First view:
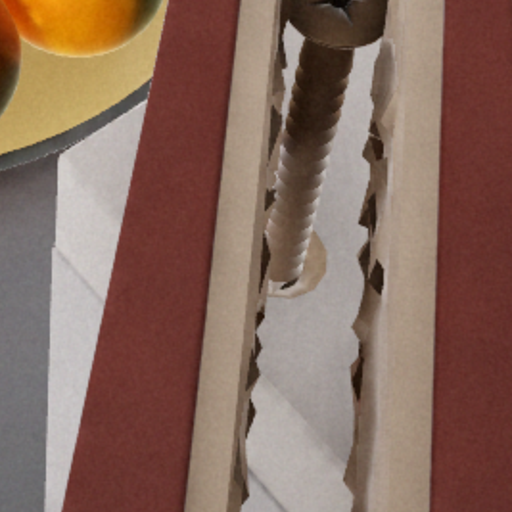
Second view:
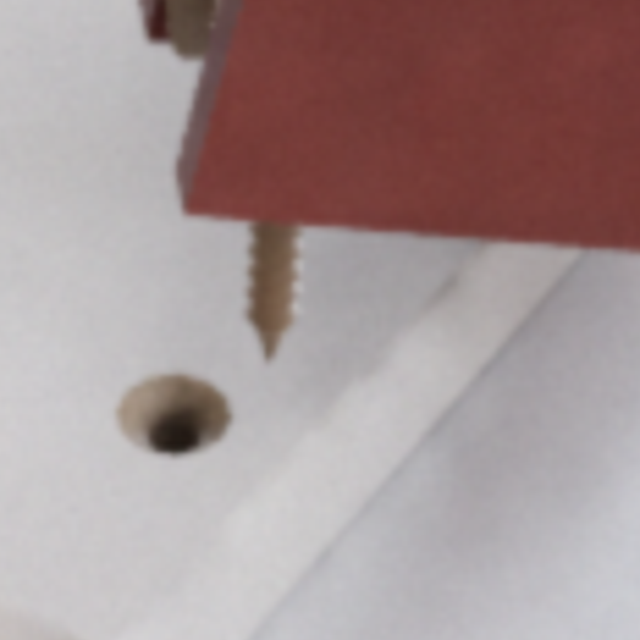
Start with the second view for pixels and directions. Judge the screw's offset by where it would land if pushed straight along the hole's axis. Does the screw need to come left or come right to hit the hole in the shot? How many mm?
Left, 6 mm
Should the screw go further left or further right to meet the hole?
left
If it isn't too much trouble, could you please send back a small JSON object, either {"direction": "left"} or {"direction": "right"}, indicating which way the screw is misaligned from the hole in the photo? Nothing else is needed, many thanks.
{"direction": "right"}
